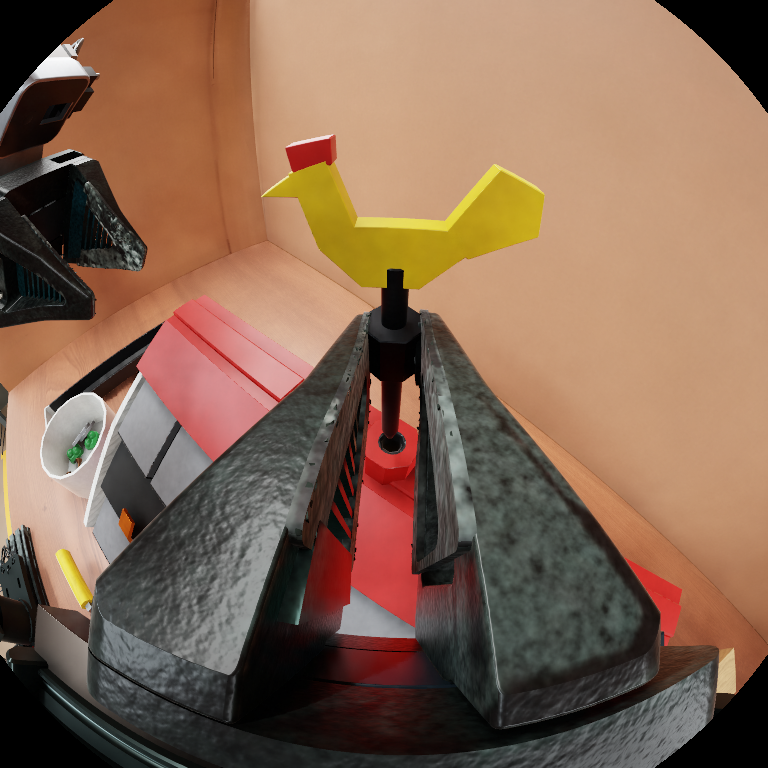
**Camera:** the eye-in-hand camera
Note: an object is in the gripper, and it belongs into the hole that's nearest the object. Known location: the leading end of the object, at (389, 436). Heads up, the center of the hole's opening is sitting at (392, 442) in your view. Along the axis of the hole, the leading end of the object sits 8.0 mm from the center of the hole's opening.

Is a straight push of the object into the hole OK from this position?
No. Swing the object's rear end 4 deg right, pivoting on its lower end. Move the object 1 mm right and 2 mm away from the camera. Then slide it straight in.

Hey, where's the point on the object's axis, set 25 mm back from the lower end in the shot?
(391, 395)

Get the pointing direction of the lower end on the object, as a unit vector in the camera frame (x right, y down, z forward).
[0.00, 0.62, 0.78]

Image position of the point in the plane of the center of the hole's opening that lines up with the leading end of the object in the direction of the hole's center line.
(388, 446)

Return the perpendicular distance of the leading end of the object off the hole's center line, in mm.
2
